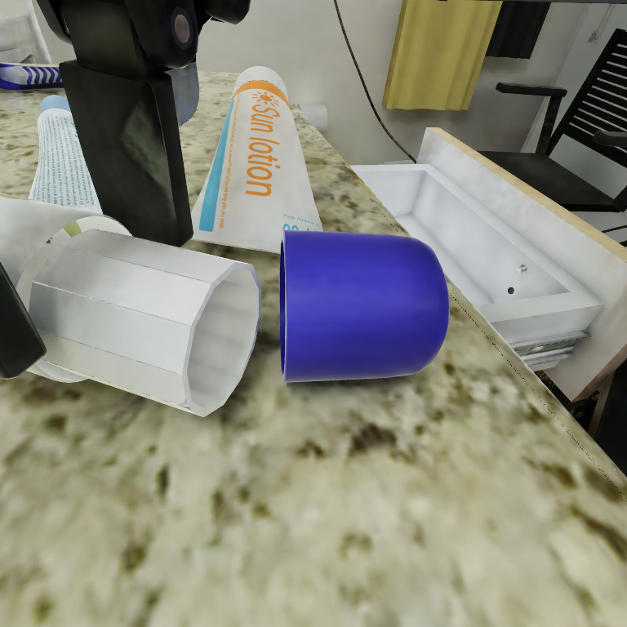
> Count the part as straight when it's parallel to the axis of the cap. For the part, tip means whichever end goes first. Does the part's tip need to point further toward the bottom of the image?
No
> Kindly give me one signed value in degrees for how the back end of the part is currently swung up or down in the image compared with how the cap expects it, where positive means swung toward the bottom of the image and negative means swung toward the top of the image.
-14°
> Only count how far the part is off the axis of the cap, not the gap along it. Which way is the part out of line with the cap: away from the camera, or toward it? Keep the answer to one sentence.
It is out of line toward the camera.
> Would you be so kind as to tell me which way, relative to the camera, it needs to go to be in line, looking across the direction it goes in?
Away from the camera
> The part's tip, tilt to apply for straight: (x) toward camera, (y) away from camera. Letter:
y
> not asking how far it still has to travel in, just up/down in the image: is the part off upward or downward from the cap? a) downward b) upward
a
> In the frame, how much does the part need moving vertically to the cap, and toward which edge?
7 mm, toward the top edge
